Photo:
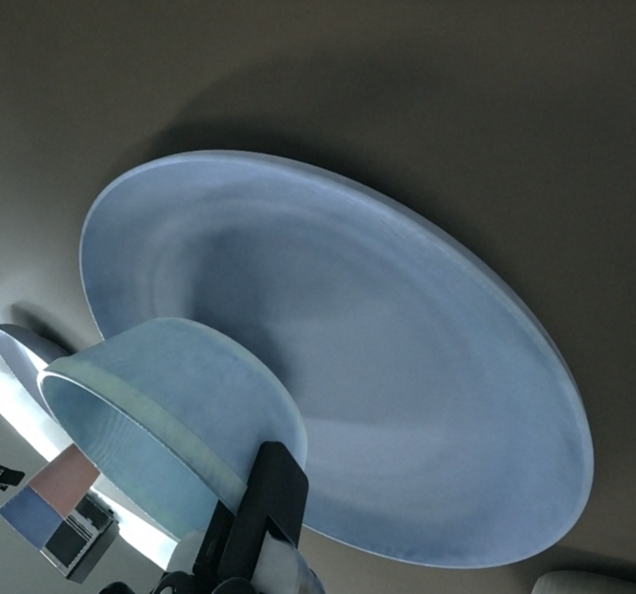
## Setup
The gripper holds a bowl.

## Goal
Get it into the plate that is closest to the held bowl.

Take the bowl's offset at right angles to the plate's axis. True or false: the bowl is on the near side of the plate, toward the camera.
False
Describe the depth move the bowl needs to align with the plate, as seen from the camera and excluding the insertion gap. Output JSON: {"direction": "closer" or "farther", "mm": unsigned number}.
{"direction": "closer", "mm": 8.8}
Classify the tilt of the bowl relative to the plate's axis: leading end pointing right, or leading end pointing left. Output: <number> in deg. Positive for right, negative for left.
0
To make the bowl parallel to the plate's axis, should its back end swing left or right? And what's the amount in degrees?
0°
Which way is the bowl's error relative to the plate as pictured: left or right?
Left
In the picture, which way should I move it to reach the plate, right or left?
right
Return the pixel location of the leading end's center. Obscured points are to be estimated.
(218, 391)
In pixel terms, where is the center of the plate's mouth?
(254, 401)
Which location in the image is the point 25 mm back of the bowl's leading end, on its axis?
(186, 432)
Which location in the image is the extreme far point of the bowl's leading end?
(200, 422)
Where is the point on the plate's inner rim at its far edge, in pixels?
(206, 459)
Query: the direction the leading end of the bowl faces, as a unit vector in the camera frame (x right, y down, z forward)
[0.52, -0.55, 0.65]
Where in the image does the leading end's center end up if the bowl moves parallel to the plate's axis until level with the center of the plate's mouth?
(221, 387)
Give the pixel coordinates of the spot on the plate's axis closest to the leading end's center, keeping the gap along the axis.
(251, 405)
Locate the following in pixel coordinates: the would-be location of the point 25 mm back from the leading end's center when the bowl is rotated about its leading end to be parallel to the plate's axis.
(187, 432)
